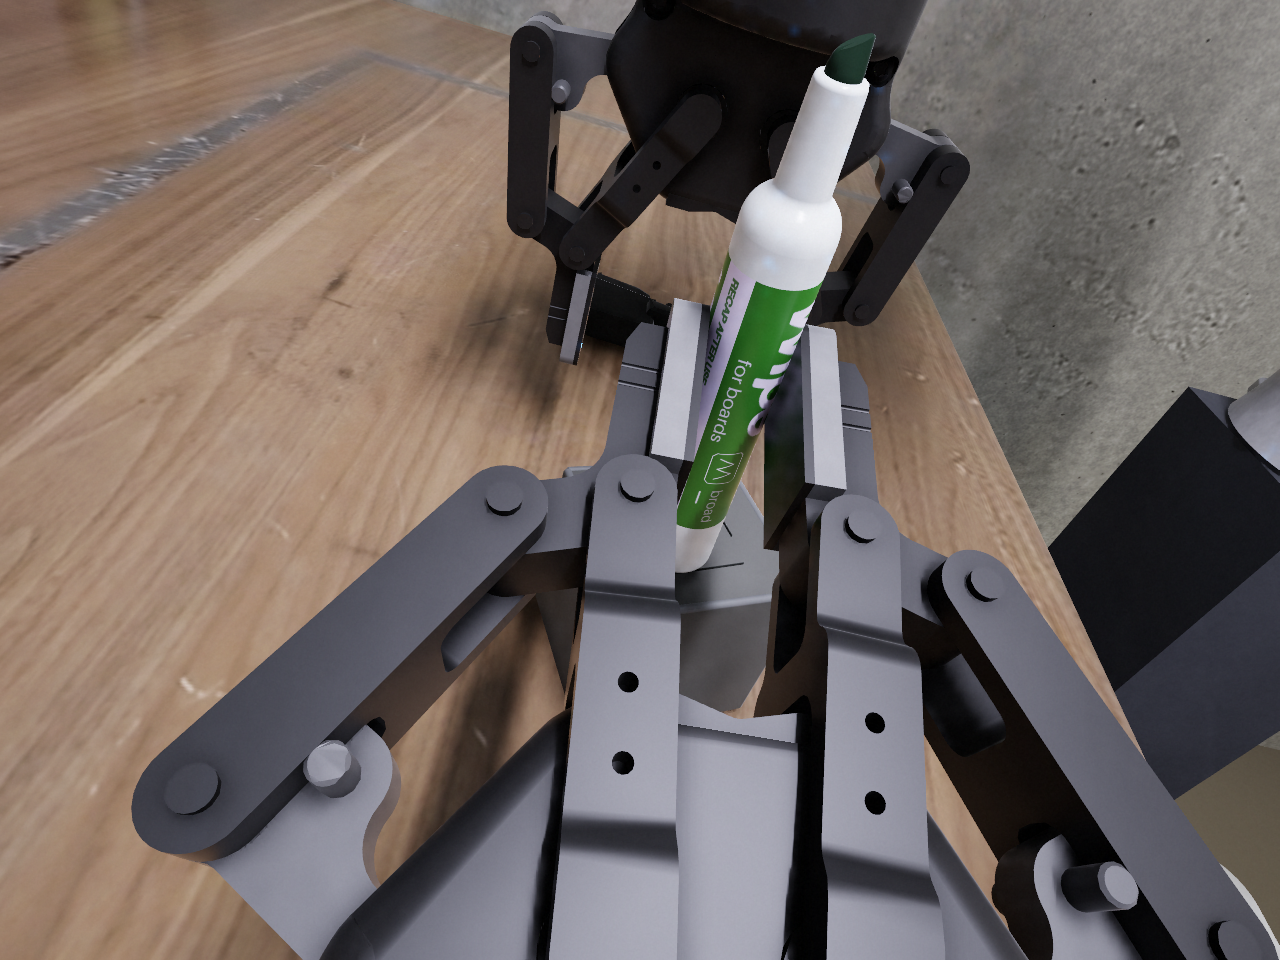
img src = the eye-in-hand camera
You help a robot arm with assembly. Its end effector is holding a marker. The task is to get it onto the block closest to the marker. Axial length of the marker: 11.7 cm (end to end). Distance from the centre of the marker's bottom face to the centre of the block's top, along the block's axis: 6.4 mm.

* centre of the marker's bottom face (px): (675, 542)
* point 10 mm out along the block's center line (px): (693, 501)
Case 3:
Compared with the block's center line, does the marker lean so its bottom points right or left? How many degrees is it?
1.1° right
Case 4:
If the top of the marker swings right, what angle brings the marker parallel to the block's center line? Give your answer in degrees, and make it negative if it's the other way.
1.1
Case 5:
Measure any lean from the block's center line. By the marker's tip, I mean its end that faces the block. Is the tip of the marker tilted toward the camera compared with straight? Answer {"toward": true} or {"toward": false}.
{"toward": false}
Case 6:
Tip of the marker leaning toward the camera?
No
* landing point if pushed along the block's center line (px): (668, 559)
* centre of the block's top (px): (683, 528)
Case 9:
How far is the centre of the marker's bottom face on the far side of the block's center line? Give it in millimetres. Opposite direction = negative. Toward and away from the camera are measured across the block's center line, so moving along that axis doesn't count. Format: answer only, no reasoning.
-13
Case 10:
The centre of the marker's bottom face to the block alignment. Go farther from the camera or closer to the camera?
farther
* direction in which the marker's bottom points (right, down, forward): [-0.17, 0.63, 0.76]
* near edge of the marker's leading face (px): (664, 570)
